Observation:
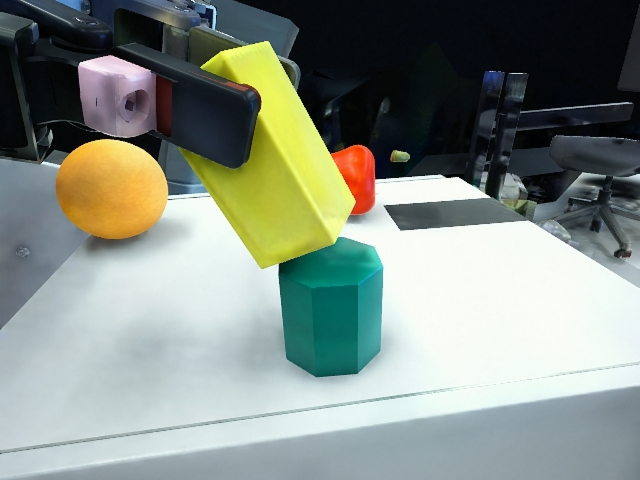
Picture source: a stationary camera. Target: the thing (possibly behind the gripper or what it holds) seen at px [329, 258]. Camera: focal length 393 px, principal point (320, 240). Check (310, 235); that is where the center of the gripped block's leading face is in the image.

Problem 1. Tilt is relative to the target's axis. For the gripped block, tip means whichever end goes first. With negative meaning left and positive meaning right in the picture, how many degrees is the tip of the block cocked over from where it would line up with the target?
27°

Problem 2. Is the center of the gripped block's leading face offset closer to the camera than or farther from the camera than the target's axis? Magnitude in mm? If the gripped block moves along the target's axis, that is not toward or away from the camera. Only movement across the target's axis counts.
closer, 3.4 mm

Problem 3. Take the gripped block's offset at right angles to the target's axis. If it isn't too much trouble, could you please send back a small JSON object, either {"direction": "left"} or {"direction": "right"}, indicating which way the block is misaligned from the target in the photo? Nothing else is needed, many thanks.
{"direction": "left"}

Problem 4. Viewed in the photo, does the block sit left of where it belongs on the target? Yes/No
Yes

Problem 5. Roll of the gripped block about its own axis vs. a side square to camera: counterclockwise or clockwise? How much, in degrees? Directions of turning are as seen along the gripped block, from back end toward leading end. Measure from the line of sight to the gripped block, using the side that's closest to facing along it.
clockwise, 31 deg

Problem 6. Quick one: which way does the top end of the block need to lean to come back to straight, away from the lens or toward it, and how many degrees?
Toward the lens, 4°

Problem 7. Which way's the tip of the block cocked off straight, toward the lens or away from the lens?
Toward

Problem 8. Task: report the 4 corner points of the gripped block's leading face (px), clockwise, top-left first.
(291, 228), (357, 202), (335, 244), (260, 271)

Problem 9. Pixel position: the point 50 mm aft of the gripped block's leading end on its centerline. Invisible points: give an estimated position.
(229, 102)

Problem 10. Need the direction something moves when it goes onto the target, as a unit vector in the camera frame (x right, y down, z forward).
[0.04, 0.90, 0.43]

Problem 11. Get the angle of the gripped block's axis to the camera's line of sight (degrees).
72 deg

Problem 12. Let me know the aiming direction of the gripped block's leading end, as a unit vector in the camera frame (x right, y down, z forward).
[0.49, 0.81, 0.33]
